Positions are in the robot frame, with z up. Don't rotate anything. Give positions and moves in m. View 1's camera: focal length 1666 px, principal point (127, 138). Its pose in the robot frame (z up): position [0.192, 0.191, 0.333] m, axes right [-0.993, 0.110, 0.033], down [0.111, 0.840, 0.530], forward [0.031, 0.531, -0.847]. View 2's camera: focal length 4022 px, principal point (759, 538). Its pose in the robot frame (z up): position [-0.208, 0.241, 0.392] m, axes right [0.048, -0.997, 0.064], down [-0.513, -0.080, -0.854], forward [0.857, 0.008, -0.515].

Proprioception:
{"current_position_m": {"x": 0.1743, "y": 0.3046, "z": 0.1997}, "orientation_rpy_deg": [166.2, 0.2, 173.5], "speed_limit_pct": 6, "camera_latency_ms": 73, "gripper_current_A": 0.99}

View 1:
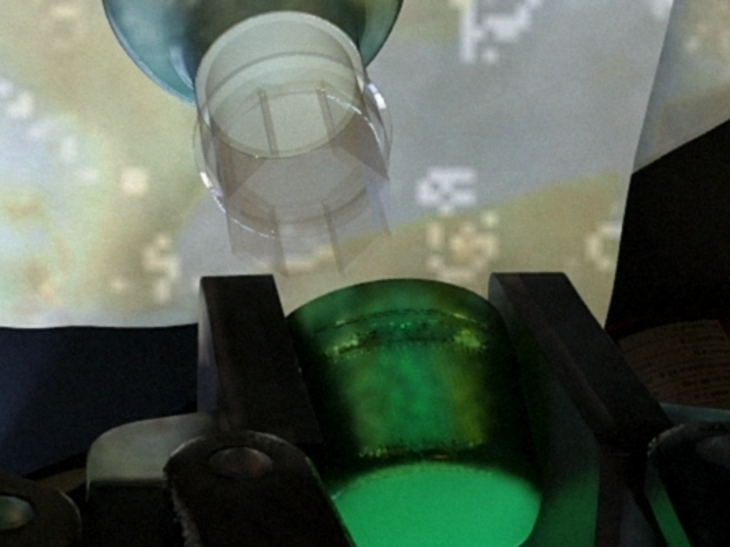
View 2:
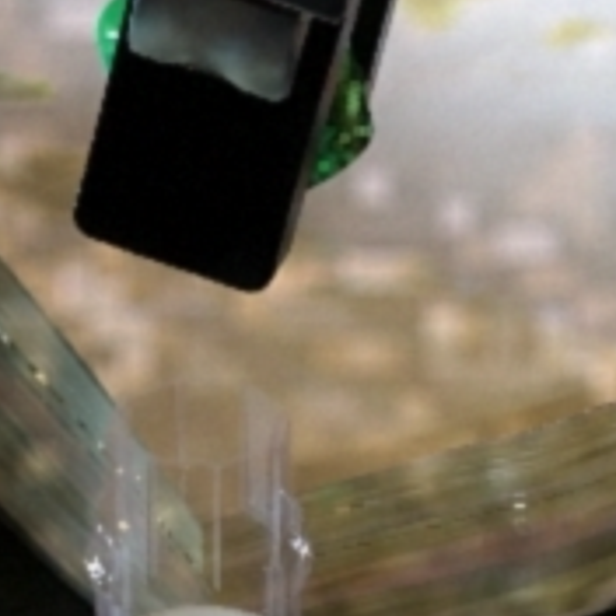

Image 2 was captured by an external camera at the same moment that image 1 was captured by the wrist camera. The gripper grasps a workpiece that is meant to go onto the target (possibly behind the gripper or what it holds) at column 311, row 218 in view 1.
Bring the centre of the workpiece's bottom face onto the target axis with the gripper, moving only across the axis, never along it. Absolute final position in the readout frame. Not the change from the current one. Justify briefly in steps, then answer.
Now at {"x": 0.1743, "y": 0.3046, "z": 0.1997}
Move by {"x": 0.0030, "y": 0.0072, "z": 0.0000}
x: 0.1743 + 0.0030 = 0.1773
y: 0.3046 + 0.0072 = 0.3118
z: 0.1997 + 0.0000 = 0.1997
Answer: {"x": 0.1773, "y": 0.3118, "z": 0.1997}

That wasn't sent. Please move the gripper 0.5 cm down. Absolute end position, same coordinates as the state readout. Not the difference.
{"x": 0.1743, "y": 0.3046, "z": 0.1947}
